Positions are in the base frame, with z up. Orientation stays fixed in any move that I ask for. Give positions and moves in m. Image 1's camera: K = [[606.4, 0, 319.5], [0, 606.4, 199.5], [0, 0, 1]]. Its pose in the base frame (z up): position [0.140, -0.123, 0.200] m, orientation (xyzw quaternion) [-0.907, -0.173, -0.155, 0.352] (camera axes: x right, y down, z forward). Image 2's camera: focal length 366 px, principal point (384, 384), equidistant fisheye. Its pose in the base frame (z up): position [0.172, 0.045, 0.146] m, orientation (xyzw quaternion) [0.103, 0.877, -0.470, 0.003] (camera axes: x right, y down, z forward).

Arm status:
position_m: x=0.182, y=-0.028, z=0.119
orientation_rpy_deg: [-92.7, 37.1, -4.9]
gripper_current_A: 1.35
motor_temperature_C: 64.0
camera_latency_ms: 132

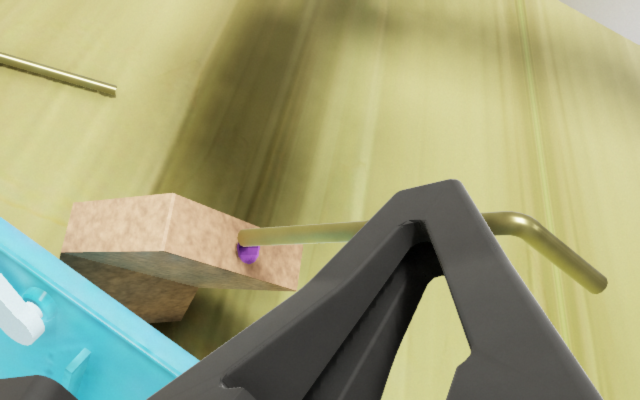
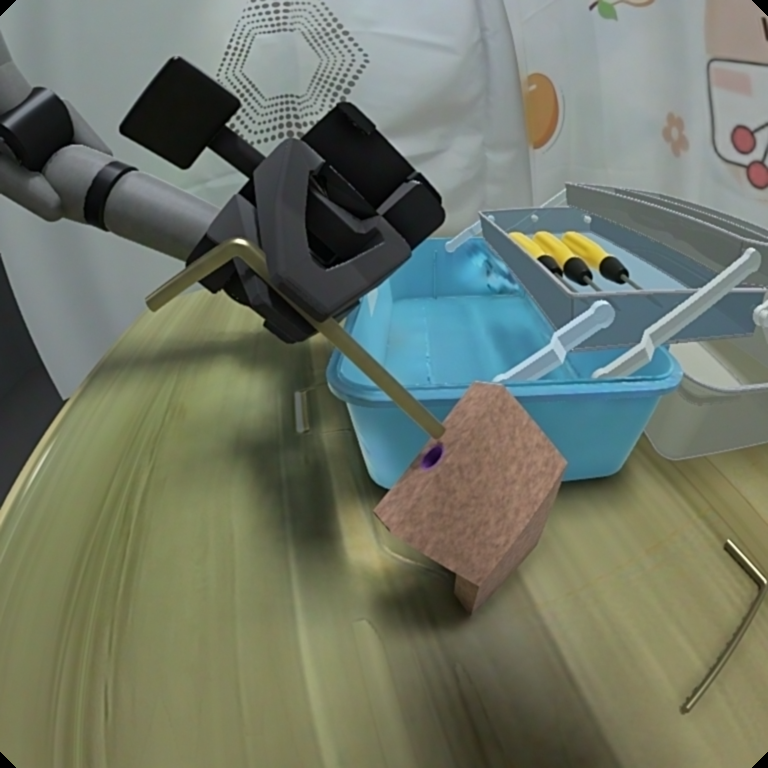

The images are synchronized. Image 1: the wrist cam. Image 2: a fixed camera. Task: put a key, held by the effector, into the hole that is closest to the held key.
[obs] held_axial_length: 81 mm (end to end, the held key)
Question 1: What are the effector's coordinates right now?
x=0.182, y=-0.028, z=0.119
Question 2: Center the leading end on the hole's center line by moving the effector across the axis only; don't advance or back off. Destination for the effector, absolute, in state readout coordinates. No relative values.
x=0.187, y=-0.026, z=0.116
